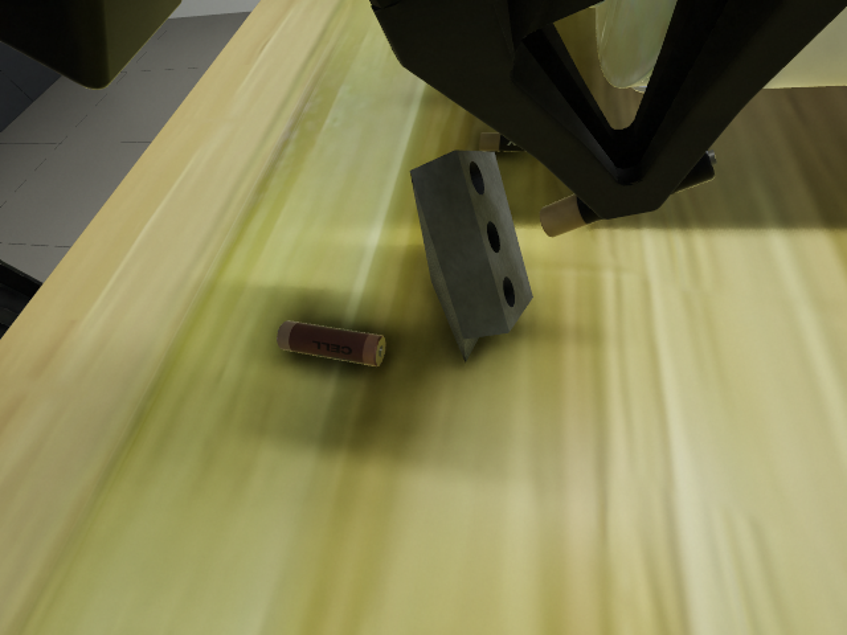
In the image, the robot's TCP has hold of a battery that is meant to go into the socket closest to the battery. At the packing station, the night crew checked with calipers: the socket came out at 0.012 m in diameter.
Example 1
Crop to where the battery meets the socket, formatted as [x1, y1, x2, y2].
[460, 130, 620, 290]
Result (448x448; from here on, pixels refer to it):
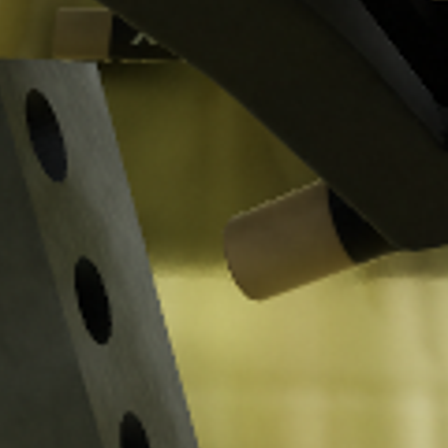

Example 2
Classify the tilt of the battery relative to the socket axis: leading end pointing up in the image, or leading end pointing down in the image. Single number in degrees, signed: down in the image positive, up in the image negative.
5

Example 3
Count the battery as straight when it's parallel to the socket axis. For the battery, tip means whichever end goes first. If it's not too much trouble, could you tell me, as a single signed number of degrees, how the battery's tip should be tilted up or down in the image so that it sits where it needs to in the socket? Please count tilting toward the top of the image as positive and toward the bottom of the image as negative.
+5°

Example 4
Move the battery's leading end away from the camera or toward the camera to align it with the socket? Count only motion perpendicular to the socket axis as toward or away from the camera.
away

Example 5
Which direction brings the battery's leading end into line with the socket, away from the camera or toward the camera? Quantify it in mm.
away, 5.1 mm

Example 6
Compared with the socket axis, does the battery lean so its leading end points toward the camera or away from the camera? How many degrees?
away, 9°

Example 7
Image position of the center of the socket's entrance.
(93, 300)

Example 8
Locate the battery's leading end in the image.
(242, 261)

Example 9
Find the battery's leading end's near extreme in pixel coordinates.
(225, 267)

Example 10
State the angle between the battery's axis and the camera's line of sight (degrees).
70°

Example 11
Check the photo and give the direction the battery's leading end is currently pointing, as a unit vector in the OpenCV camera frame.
[-0.72, 0.20, 0.67]

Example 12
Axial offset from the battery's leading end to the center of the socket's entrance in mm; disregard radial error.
20.2 mm

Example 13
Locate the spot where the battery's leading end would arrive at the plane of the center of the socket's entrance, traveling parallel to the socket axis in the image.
(81, 307)
